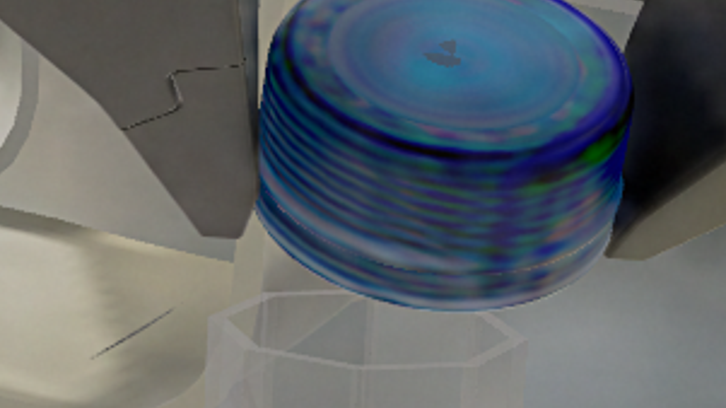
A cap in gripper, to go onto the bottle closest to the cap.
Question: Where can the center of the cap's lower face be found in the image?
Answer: (428, 202)

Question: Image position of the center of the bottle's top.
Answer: (366, 327)

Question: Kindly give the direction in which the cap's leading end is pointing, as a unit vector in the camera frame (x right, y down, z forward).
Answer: [-0.05, 0.78, 0.62]

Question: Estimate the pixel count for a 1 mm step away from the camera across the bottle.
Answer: 3.0

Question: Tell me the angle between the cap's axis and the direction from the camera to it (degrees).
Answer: 54°

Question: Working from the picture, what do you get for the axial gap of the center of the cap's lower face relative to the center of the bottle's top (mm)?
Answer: 9.4 mm

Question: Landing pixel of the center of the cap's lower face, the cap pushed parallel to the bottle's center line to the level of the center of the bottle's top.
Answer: (422, 304)

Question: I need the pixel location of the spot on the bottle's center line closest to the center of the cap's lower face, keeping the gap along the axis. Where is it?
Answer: (373, 222)

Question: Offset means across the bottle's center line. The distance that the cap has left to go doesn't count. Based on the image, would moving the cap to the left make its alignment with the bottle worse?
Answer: No

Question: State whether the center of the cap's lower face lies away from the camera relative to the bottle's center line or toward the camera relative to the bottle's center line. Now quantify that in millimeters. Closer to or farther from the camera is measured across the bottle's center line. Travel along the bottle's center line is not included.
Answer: away, 9.4 mm

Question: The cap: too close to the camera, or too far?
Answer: Too far

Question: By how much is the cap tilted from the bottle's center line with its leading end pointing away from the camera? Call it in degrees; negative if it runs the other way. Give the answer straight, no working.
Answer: 23

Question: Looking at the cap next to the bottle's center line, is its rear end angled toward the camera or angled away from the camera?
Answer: toward

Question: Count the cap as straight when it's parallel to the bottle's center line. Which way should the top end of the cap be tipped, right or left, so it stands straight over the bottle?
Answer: It should be tipped left.

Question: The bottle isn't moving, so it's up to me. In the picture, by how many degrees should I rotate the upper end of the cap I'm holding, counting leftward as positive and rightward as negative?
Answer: 4°
